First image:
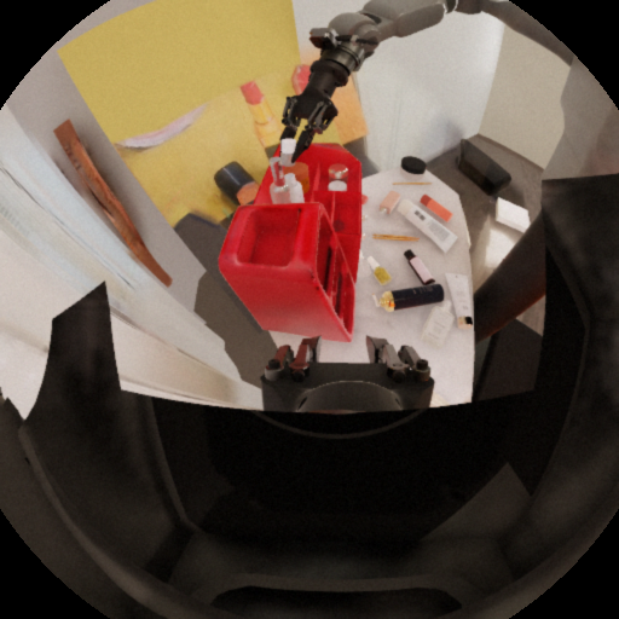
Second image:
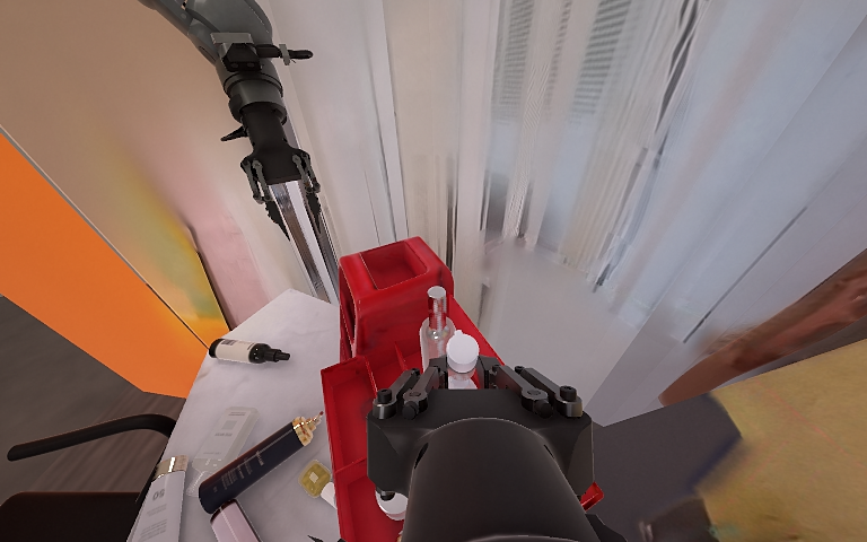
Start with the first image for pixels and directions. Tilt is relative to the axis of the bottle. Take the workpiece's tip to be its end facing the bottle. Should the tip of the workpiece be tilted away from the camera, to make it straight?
Yes

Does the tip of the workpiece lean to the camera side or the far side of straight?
It leans to the camera side, by 10.7°.

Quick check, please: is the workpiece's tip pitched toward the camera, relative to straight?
Yes

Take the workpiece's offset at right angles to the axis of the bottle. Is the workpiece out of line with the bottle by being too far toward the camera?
No

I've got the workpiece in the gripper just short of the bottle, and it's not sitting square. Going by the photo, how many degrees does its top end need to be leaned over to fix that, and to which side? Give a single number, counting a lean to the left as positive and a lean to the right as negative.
11.2°

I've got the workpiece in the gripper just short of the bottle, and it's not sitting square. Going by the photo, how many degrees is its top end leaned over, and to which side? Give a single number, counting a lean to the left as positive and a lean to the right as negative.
-11.2°
